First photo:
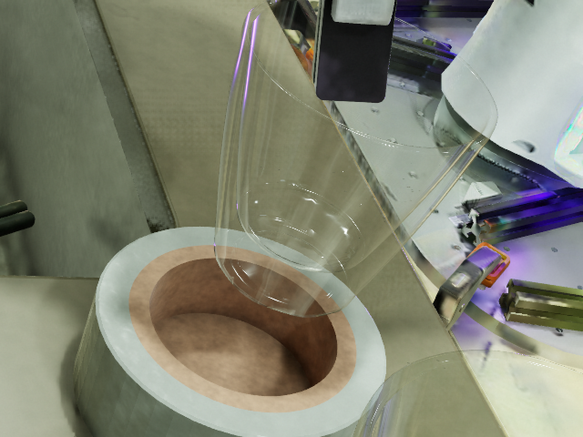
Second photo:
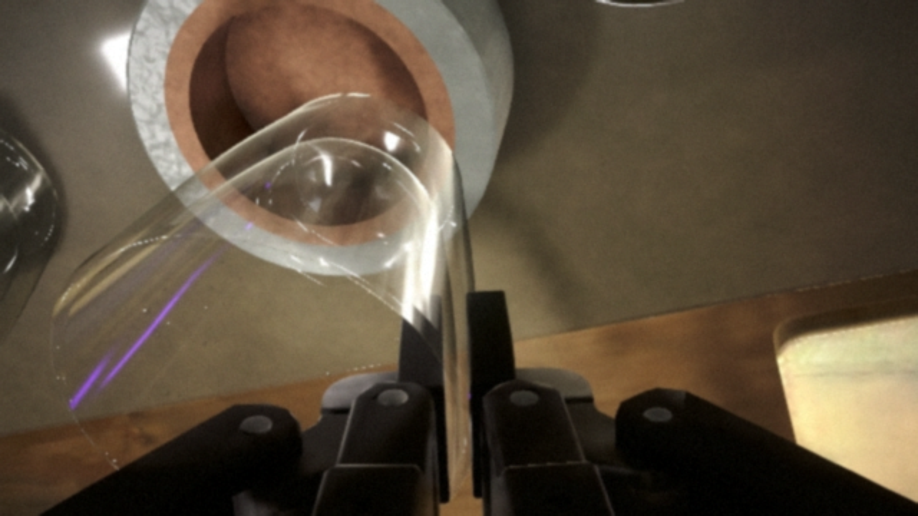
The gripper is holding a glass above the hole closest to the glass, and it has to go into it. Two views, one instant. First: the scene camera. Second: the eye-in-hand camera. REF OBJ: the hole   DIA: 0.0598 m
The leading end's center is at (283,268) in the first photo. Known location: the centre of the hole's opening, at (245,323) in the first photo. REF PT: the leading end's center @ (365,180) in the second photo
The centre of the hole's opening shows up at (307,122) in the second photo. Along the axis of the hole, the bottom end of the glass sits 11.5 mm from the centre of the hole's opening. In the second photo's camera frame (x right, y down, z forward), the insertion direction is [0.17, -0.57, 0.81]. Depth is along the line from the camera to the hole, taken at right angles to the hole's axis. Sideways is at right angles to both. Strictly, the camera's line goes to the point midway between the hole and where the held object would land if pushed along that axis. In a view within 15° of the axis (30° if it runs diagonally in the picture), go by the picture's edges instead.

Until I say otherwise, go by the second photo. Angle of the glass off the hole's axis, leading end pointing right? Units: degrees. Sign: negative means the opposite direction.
-1

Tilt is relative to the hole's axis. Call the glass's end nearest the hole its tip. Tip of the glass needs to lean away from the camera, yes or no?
Yes

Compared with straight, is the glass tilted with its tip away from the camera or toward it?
It's tilted with its tip toward the camera.

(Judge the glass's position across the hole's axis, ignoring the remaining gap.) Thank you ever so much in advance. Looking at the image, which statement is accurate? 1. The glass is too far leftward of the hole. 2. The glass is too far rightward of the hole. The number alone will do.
2

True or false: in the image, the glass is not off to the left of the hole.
True
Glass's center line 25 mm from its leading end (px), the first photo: (311,207)
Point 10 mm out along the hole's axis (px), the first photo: (254,299)
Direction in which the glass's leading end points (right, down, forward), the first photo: [-0.34, 0.75, 0.56]
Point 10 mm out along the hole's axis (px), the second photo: (294,141)
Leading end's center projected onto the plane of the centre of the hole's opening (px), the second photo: (377,156)
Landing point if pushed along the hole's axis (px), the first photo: (272,294)
